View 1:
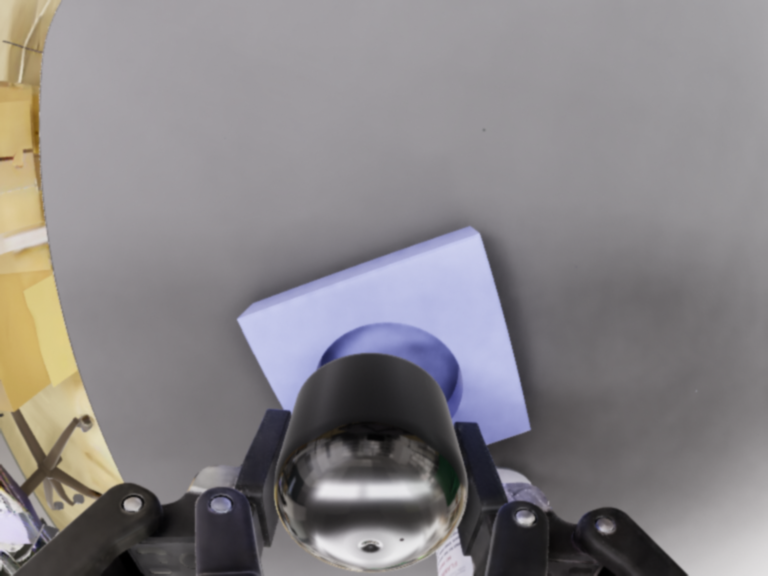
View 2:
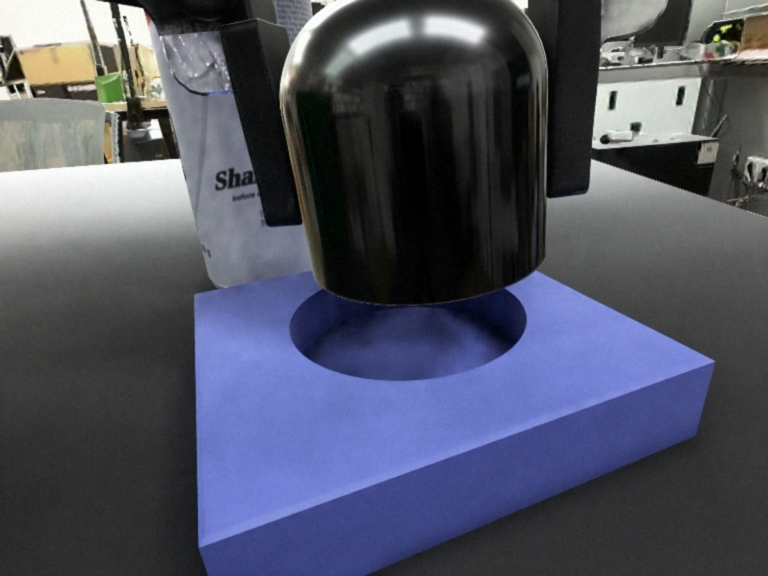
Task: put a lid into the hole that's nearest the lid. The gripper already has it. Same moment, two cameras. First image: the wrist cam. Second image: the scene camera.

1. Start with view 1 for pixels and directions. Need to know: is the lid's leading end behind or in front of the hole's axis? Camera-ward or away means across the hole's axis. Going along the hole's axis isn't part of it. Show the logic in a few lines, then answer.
View 1: leading end at (371, 420), hole at (388, 391)
View 2: leading end at (425, 254), hole at (405, 311)
Let g be the gap along the axis, d the offset away from view 1's camera, and s the offset to the right in view 1
s ≈ -5.2 mm
In view 1 it looks 10.5 mm out along the axis: 0.53 g + 0.85 d + 0.03 s = 10.5
In view 2 it looks 13.1 mm out along the axis: 0.89 g + 0.46 d + 0.02 s = 13.1
Solving: g = 12.3 mm, d = 4.8 mm
So: Behind
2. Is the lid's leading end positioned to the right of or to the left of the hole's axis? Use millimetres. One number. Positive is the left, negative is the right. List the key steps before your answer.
Leading end at (371, 420), hole at (388, 391)
Gap along the axis ≈ 12.4 mm
Pushed straight in, it lands at (373, 401)
Its miss has a component of 14.3 px to the left
Scale that way ≈ 2.74 px/mm
Offset = 14.3 / 2.74 = 5.2 mm
So: 5.2
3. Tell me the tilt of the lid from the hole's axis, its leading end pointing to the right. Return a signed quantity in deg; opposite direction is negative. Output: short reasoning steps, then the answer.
Leading end at (371, 420)
50 mm back along its center line: (370, 538)
If it were straight, that would be at (358, 538)
The difference has a component of 12.2 px to the right
At about 4.19 px/mm, that's 12.2 / 4.19 = 2.9 mm
Its rear end leans asin(2.9 / 50) = 3° that way, so its leading end points to the left
So: -3
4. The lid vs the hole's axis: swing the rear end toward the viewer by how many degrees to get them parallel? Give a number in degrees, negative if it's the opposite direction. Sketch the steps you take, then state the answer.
Leading end at (371, 420)
50 mm back along its center line: (370, 538)
If it were straight, that would be at (358, 538)
The difference has a component of 0.5 px toward the viewer
At about 2.31 px/mm, that's 0.5 / 2.31 = 0.2 mm
Its rear end leans asin(0.2 / 50) = 0° that way
So: 0
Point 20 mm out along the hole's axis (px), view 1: (386, 424)
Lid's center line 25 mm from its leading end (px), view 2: (415, 143)
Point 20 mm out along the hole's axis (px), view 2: (401, 229)
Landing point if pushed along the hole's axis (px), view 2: (427, 302)
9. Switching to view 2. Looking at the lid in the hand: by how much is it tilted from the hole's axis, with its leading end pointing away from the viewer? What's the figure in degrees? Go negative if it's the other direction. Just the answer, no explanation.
0
